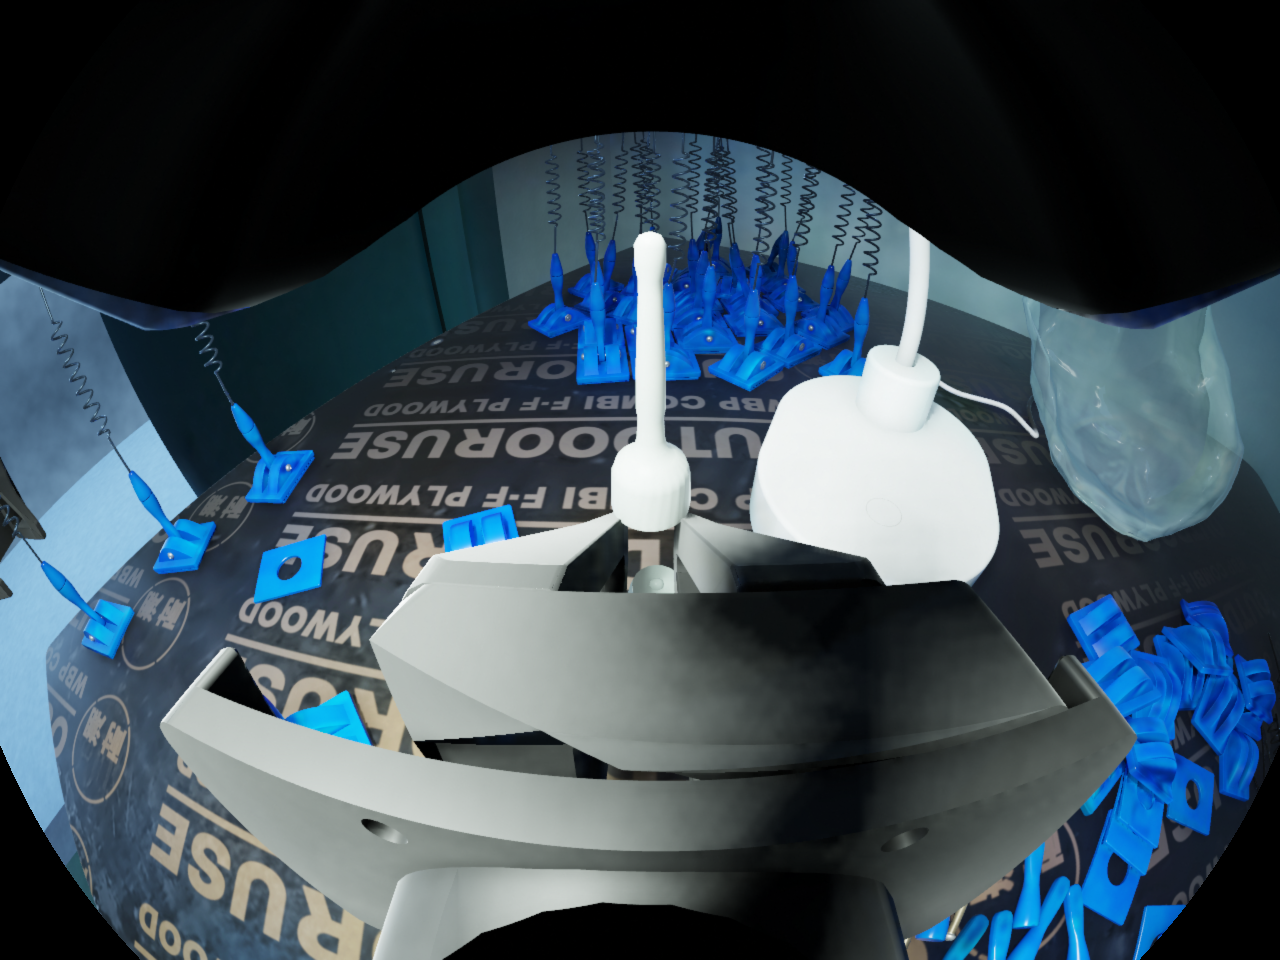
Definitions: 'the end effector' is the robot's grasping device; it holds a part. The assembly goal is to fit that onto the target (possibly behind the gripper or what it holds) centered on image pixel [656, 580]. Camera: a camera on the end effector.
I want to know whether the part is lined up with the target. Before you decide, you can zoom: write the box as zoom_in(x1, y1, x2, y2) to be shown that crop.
zoom_in(540, 390, 810, 660)
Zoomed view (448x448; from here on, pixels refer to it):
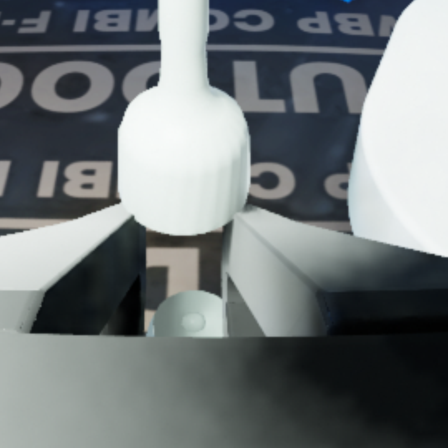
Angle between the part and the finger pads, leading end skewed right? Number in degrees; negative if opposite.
0
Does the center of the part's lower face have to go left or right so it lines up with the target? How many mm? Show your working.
Leading end at (183, 187), target at (193, 316)
Gap along the axis ≈ 28.0 mm
Pushed straight on, it lands at (183, 306)
Its miss has a component of 10.3 px left
Scale that way ≈ 6.11 px/mm
Offset = 10.3 / 6.11 = 1.7 mm
Final answer: 1.7 mm right
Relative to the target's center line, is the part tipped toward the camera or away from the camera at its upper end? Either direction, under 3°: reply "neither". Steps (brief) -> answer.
If it were straight, the part would be seen about 45° from end-on
It's seen about 45° from end-on
Its upper end leans 45 - 45 = 0°
Final answer: neither
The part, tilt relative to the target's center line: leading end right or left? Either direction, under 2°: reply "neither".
neither
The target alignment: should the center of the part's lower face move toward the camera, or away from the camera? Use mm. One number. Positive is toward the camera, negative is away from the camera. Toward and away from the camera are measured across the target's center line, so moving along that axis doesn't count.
2.0
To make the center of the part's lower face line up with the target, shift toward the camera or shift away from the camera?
Toward
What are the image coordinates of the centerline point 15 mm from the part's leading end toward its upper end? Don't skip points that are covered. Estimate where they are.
(183, 103)
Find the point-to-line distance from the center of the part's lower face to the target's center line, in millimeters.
2.6
